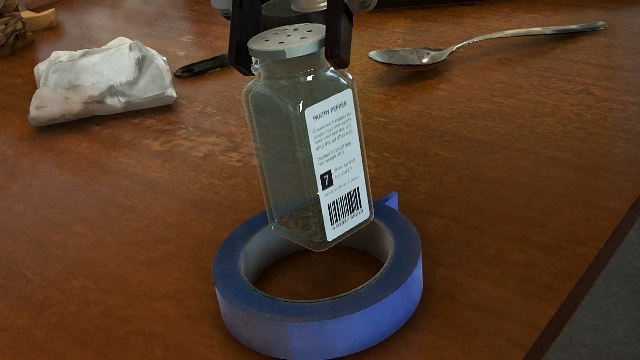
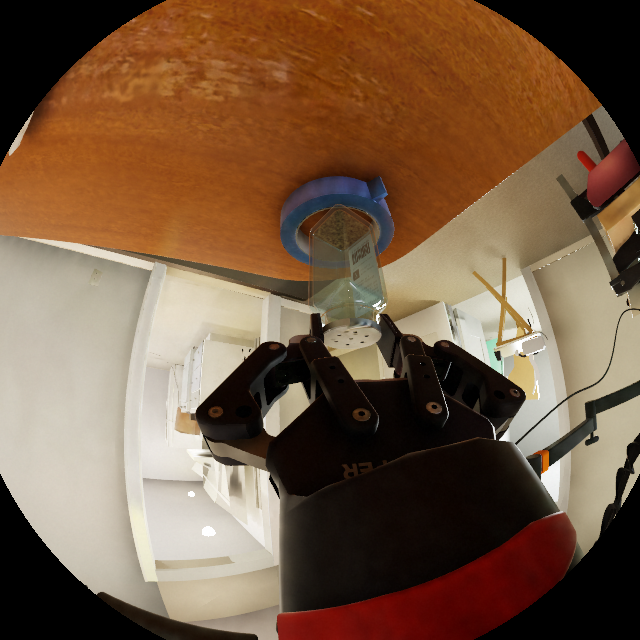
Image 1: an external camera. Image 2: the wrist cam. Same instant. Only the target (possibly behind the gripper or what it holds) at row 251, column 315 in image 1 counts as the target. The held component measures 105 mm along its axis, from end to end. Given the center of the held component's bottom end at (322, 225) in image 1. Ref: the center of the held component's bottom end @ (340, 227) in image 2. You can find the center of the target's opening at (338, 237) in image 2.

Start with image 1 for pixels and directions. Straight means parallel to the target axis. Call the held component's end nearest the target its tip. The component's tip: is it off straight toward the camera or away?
Toward, by 5°.
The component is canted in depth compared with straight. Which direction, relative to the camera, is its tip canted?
Toward the camera
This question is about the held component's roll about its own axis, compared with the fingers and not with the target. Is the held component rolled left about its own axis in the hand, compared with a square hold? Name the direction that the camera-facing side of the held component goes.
yes
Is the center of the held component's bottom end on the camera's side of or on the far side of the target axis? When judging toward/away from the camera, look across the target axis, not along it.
far side
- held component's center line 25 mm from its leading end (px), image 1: (315, 184)
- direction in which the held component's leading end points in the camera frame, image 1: [0.16, 0.88, 0.44]
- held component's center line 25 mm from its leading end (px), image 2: (342, 247)
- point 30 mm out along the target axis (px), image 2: (340, 262)
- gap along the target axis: 3.5 mm
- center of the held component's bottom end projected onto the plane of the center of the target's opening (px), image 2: (340, 224)
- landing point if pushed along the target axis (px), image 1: (323, 231)
